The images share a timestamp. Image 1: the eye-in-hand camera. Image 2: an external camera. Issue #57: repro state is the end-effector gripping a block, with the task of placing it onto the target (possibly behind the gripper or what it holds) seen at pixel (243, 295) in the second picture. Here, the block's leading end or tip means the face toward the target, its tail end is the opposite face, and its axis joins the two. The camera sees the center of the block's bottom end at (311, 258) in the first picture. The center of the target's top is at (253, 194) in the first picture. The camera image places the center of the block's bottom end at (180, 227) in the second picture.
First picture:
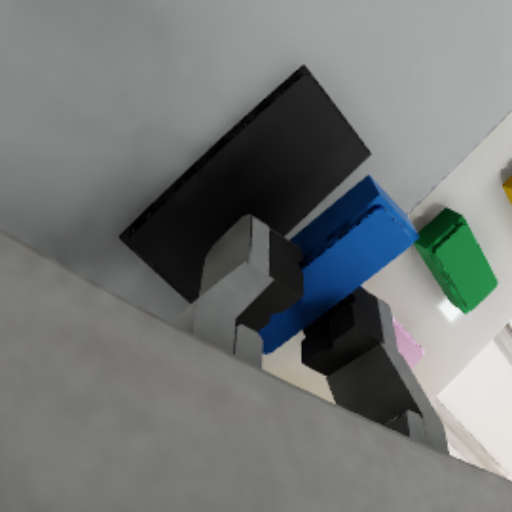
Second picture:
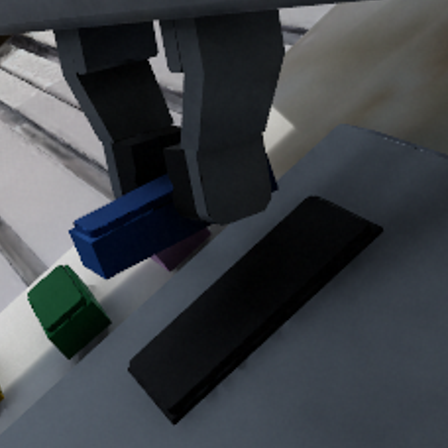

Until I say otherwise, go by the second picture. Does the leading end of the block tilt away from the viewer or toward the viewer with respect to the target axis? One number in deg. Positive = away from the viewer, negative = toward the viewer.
-5
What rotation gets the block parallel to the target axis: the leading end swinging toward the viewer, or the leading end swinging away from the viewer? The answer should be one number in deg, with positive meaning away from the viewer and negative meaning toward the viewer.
+5
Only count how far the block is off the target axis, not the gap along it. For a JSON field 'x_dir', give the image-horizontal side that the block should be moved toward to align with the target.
right
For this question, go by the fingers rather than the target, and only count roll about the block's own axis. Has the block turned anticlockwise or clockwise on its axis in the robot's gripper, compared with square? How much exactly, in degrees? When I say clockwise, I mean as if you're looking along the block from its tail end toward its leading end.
Clockwise, 8°
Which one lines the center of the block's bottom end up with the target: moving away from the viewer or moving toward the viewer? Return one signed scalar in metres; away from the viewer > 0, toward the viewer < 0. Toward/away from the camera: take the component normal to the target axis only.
-0.0157
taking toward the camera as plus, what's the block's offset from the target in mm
-15.7 mm
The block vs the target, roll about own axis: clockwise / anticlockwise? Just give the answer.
Anticlockwise
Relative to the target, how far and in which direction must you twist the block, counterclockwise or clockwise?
Twist it 6° clockwise.
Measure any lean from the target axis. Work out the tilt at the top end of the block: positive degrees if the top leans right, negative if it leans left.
+18°
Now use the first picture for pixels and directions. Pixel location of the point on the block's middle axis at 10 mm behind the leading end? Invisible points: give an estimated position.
(318, 283)
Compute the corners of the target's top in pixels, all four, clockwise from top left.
(124, 239), (307, 69), (371, 155), (204, 313)
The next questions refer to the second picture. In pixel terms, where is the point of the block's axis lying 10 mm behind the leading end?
(166, 190)
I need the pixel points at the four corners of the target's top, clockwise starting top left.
(125, 362), (310, 192), (372, 222), (167, 412)
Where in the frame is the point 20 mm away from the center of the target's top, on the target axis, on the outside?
(194, 236)
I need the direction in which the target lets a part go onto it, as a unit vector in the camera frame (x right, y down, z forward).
[0.58, 0.67, 0.46]
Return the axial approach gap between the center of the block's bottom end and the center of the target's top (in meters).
0.0166 m
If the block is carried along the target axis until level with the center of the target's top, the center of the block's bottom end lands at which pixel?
(219, 274)
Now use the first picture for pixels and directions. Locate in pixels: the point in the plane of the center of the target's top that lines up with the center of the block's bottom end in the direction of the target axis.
(288, 237)
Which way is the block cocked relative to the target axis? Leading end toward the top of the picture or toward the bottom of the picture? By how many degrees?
Up, 13°
